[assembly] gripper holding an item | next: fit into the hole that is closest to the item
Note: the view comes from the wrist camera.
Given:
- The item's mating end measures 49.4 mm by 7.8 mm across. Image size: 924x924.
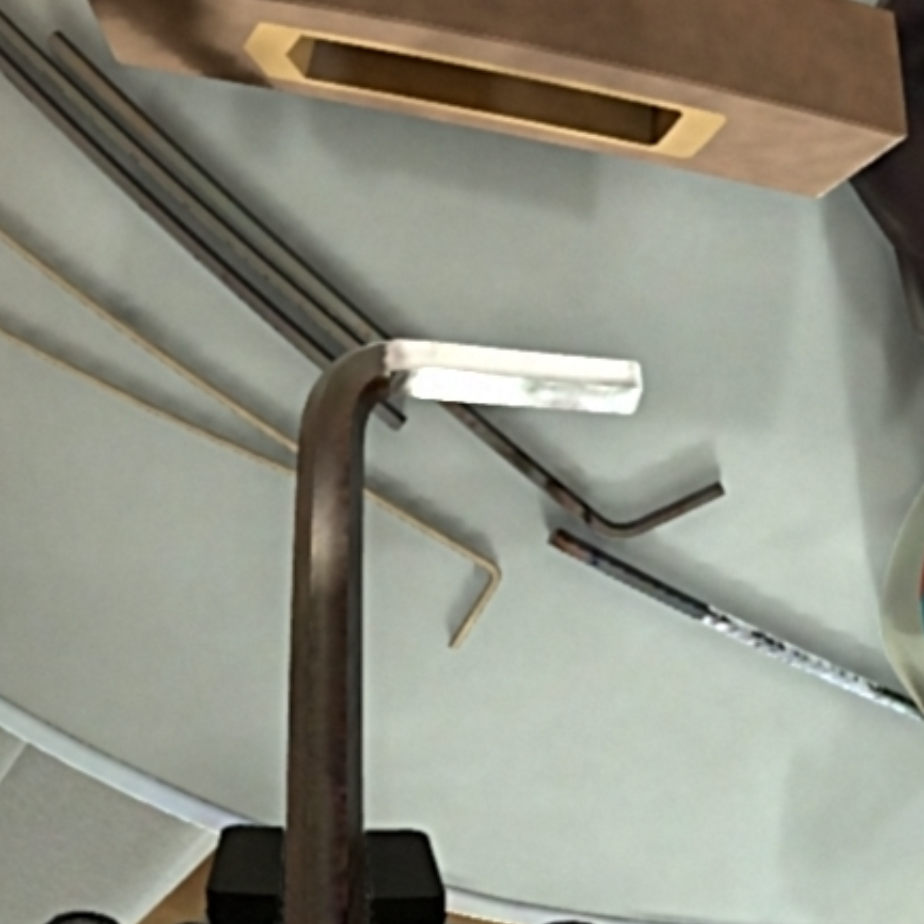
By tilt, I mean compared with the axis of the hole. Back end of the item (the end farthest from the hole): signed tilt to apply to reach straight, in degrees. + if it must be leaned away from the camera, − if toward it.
19°

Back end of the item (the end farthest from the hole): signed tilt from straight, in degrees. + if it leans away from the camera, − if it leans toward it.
-19°

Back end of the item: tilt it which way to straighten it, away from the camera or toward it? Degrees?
Away from the camera, 19°

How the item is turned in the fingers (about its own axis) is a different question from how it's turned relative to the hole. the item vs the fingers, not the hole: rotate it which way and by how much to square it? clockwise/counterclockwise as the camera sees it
counterclockwise, 3°

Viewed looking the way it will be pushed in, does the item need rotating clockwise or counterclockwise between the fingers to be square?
counterclockwise

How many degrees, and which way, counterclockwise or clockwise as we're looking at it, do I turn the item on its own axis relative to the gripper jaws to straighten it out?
3 degrees counterclockwise

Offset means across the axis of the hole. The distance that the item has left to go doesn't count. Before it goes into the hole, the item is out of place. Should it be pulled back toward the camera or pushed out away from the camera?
Pulled back

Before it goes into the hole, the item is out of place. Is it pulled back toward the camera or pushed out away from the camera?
Pushed out

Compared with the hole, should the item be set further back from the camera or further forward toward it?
Further forward

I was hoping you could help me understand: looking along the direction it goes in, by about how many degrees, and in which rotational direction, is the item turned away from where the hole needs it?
2° clockwise

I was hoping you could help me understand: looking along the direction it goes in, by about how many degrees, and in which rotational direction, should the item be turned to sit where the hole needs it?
2° counterclockwise

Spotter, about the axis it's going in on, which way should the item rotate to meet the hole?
Counterclockwise

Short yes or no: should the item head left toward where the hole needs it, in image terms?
Yes

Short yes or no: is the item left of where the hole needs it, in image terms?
No

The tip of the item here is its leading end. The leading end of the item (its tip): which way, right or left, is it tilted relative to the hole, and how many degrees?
Left, 10°

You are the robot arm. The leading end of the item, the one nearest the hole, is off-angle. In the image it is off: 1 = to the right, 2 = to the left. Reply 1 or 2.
2

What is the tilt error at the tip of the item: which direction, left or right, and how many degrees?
Left, 10°
